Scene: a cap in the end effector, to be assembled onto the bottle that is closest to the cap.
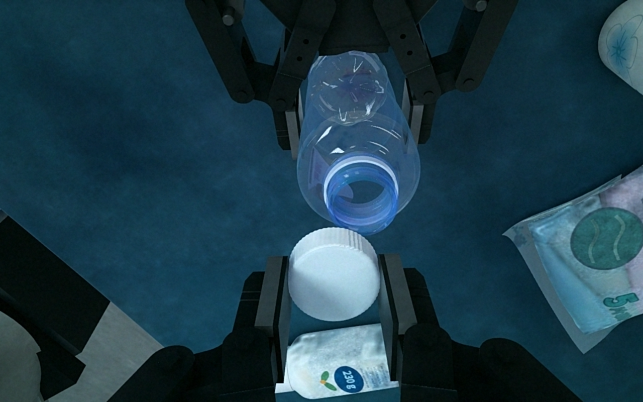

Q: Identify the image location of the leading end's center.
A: [333, 266]
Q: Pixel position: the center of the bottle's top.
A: [362, 207]
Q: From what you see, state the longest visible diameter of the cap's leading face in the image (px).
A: 89
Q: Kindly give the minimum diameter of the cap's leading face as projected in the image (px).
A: 75
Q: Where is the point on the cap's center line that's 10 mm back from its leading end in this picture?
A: [334, 282]
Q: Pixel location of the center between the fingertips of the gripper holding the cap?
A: [334, 287]
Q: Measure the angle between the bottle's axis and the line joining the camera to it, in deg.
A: 30
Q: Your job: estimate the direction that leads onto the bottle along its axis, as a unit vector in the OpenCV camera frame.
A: [0.01, -0.49, 0.87]
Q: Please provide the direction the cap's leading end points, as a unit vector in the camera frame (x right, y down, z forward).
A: [0.00, -0.43, 0.90]
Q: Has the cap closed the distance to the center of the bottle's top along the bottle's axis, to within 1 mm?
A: no
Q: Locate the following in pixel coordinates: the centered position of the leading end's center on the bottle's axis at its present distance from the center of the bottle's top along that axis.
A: [368, 250]
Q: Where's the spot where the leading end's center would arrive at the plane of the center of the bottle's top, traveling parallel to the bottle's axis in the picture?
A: [332, 221]
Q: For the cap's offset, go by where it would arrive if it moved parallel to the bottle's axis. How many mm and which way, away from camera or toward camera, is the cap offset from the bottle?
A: 5.7 mm away from the camera.
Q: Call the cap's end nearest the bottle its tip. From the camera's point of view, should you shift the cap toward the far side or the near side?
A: The near side
